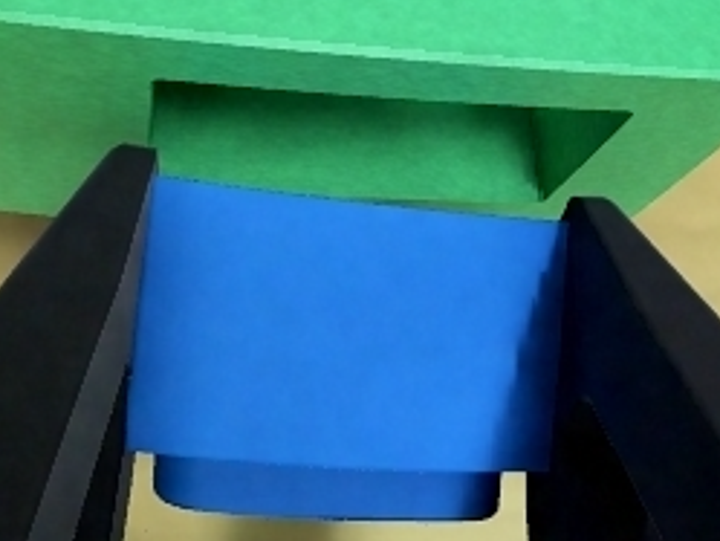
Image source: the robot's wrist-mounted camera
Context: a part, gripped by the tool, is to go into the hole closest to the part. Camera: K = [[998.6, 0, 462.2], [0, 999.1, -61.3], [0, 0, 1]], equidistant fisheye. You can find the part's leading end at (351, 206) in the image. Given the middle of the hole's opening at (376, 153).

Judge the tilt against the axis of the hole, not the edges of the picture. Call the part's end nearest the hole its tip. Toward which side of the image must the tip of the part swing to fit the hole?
Left
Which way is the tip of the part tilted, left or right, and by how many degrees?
Right, 7 degrees
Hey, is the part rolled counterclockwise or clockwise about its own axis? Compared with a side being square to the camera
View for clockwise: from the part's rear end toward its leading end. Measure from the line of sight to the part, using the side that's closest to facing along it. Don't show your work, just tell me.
clockwise
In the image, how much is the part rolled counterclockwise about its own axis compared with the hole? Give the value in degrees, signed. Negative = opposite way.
-2
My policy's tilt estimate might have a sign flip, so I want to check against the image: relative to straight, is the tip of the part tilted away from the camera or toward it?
The tip is tilted toward the camera.
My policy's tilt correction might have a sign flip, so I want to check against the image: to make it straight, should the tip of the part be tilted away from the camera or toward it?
The tip should be tilted away from the camera.
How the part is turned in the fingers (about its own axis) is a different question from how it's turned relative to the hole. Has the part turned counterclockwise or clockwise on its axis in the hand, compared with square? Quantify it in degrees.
clockwise, 6 degrees
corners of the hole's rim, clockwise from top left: (149, 78), (637, 111), (543, 203), (145, 182)
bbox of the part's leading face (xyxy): [147, 173, 579, 225]
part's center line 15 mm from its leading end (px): (334, 395)
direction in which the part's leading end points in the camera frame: [0.08, -0.94, 0.32]
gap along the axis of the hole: 5 mm
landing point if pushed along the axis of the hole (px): (350, 153)
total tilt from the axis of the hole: 18 degrees
